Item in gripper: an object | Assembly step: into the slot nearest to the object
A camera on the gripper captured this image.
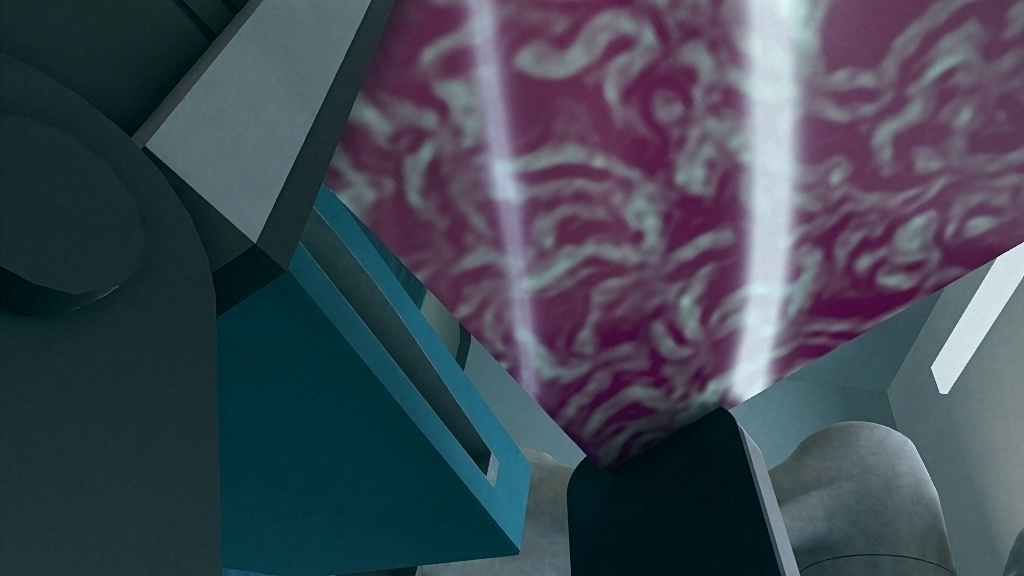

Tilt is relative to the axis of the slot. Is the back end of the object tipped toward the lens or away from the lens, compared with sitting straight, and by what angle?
Away from the lens, 8°
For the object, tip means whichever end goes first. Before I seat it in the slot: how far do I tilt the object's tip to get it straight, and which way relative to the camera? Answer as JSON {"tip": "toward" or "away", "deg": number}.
{"tip": "away", "deg": 8}
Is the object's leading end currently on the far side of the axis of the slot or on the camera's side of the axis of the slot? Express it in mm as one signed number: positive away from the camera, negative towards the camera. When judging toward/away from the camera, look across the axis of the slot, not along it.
-7.3
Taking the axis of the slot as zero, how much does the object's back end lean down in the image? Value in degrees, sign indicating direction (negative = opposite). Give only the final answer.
-18
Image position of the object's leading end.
(461, 324)
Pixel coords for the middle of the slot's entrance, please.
(370, 303)
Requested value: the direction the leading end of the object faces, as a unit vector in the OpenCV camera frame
[-0.81, 0.53, 0.25]
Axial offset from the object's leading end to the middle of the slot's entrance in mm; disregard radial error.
14.4 mm
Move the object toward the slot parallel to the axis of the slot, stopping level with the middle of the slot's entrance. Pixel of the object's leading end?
(344, 353)
